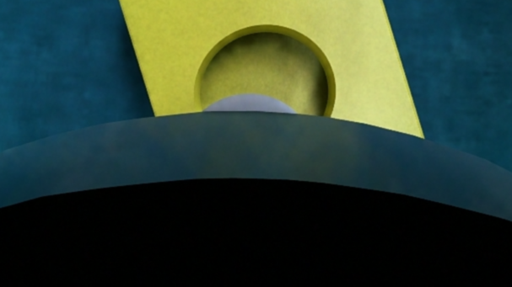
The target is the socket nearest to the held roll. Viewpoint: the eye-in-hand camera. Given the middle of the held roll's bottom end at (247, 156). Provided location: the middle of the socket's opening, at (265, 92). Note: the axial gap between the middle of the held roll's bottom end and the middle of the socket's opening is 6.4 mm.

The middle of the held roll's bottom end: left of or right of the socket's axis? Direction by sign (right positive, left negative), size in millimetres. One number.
-6.4
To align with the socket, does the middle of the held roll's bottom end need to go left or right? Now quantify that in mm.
Right, 6.4 mm
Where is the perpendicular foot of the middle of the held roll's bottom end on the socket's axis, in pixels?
(265, 92)
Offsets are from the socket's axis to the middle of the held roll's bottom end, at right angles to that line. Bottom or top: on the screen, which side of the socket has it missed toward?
bottom
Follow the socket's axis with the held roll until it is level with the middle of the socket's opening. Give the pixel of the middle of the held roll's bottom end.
(247, 155)
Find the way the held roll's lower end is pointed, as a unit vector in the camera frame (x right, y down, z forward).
[-0.05, -0.10, 0.99]
